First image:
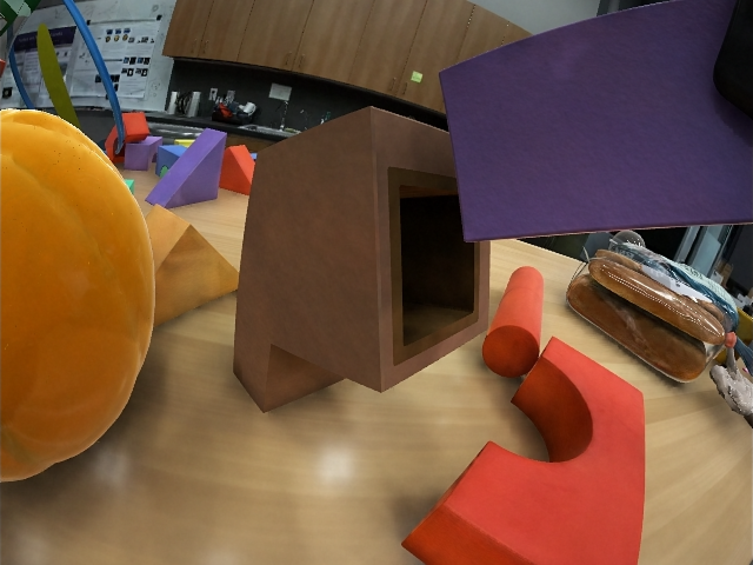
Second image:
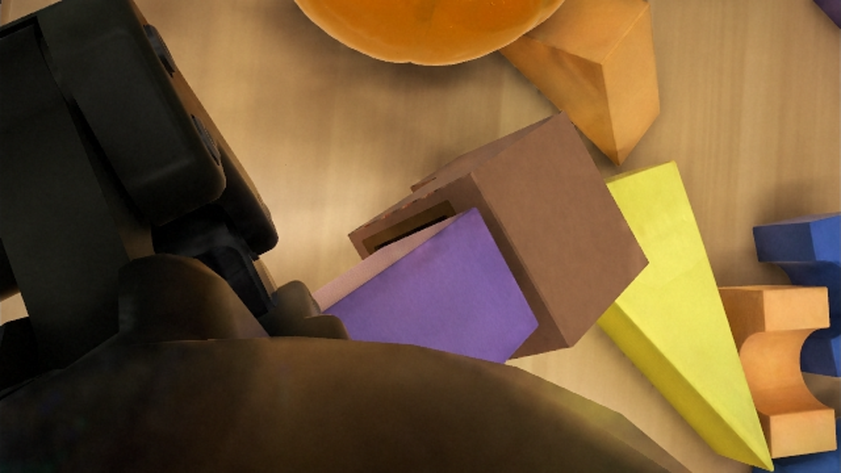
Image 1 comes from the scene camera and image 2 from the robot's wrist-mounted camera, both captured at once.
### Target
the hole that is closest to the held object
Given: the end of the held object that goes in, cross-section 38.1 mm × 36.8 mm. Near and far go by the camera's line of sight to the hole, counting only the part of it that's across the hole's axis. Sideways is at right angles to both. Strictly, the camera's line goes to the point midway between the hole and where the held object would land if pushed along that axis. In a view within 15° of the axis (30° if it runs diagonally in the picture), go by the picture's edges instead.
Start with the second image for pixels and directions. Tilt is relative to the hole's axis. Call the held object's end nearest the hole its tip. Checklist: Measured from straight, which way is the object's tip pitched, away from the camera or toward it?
The tip is pitched 7° away from the camera.
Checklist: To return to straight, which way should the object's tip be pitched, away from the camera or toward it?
The tip should be pitched 7° toward the camera.
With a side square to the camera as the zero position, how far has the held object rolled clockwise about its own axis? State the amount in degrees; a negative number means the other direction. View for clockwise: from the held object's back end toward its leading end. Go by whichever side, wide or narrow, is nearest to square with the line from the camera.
15
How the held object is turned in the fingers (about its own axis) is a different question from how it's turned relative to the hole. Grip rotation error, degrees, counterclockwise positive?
+2°
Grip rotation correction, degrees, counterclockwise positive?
-2°
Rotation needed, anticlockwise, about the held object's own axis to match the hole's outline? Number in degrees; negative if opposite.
1
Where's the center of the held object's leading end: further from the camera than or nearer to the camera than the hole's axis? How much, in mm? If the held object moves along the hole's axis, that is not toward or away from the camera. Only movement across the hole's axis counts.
25 mm nearer
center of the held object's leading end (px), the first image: [489, 164]
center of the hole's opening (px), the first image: [444, 260]
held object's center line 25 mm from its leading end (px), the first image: [587, 144]
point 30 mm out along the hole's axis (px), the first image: [551, 268]
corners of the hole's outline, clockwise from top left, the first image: [398, 184], [473, 193], [473, 312], [403, 347]
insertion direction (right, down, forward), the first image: [-0.73, -0.10, 0.68]
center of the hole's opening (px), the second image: [436, 282]
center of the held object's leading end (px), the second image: [457, 284]
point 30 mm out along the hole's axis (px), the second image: [375, 331]
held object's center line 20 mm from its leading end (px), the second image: [418, 316]
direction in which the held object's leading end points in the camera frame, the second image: [0.55, -0.38, 0.74]
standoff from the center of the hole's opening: 15 mm
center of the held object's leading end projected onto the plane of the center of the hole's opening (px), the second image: [487, 260]
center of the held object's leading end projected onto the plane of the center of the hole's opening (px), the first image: [439, 169]
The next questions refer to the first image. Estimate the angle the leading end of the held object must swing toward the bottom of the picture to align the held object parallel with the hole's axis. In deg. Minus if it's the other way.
-7
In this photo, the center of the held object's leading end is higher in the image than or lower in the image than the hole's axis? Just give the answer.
higher
